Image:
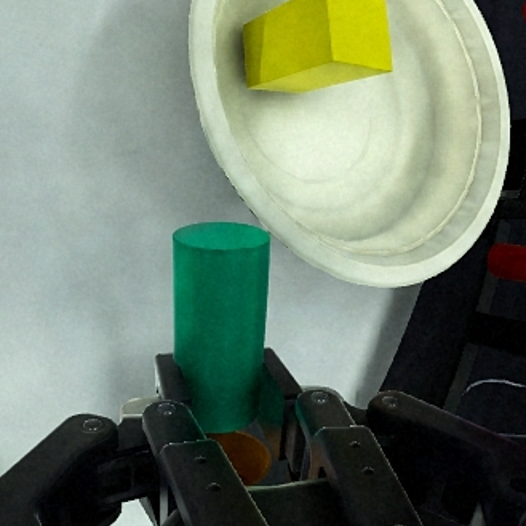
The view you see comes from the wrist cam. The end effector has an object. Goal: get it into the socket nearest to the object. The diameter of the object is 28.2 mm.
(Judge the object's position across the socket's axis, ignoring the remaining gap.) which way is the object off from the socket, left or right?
left

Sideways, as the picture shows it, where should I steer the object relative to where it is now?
Further right

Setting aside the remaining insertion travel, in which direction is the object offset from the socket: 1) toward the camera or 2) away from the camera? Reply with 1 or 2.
2
